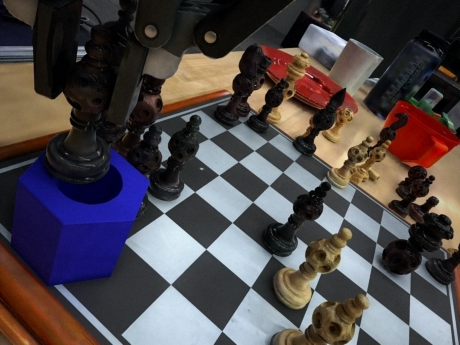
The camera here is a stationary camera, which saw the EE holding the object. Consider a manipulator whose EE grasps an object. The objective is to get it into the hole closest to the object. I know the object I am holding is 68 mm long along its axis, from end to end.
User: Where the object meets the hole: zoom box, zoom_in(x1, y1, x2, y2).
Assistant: zoom_in(0, 0, 280, 280)
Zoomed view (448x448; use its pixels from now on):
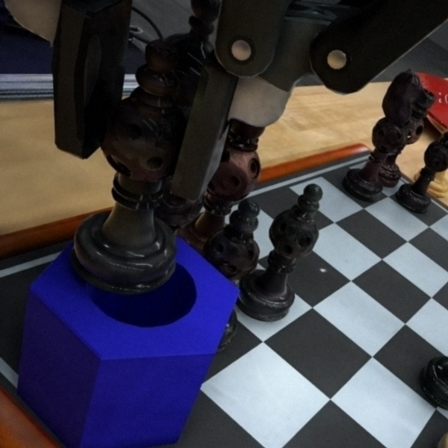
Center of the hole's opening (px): (146, 287)
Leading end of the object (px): (127, 260)
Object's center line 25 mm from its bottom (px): (138, 195)
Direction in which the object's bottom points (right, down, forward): [-0.39, 0.70, 0.60]
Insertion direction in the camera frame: [-0.43, 0.72, 0.54]
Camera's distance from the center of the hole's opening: 17.4 cm
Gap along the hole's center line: 4.6 mm
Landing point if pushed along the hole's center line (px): (125, 271)
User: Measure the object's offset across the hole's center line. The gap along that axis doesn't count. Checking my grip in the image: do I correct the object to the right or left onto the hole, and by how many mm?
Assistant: Right, 7.1 mm
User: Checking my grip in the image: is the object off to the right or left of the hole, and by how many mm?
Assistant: Left, 7.1 mm
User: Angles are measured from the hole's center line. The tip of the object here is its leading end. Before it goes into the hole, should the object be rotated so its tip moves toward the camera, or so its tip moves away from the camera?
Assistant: It should be rotated so its tip moves toward the camera.
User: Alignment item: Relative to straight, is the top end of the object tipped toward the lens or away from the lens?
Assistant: The top end is tipped 3° toward the lens.
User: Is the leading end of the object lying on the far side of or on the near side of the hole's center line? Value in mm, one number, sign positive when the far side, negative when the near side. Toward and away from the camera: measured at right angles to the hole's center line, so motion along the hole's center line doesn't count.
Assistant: 4.9
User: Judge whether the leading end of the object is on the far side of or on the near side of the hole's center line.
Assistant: Far side
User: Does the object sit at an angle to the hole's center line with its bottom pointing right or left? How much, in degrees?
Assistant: Right, 3°
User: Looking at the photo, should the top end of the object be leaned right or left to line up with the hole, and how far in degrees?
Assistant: Right, 3°
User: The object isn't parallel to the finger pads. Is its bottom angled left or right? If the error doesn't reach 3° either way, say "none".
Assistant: none
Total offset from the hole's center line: 8.6 mm
